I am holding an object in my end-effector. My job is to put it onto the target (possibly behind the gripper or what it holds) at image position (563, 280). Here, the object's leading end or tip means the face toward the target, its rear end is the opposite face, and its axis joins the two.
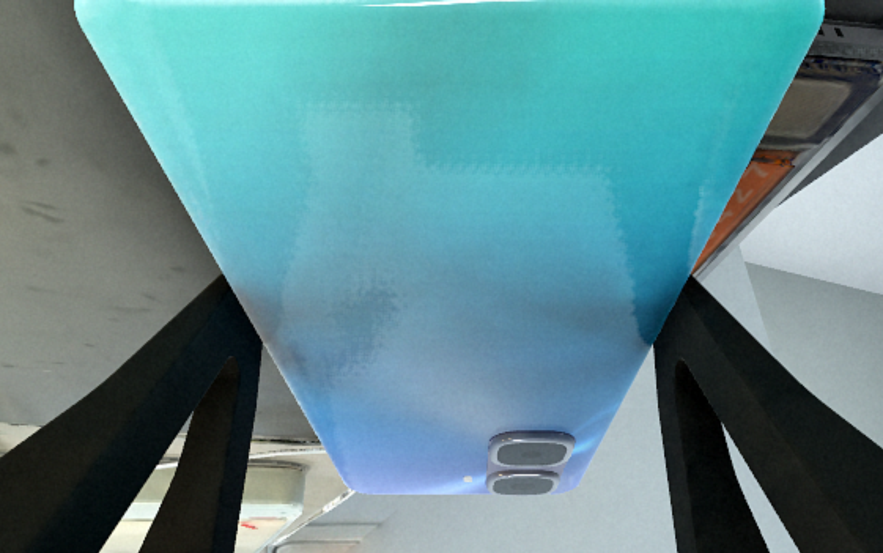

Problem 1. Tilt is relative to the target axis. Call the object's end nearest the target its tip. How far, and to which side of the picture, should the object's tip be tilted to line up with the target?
3.0° to the left
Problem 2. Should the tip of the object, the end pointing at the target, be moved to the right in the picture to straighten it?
No
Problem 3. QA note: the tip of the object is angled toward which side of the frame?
Right
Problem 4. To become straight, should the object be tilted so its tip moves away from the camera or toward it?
It should be tilted so its tip moves toward the camera.
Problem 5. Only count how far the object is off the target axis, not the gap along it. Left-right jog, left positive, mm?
-24.4 mm
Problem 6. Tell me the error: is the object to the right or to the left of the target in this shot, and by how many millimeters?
To the left, 24.4 millimeters
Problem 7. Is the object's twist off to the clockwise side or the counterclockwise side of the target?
counterclockwise
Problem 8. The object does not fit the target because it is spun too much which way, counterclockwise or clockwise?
counterclockwise
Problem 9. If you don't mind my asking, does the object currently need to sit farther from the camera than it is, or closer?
farther
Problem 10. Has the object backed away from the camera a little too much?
No
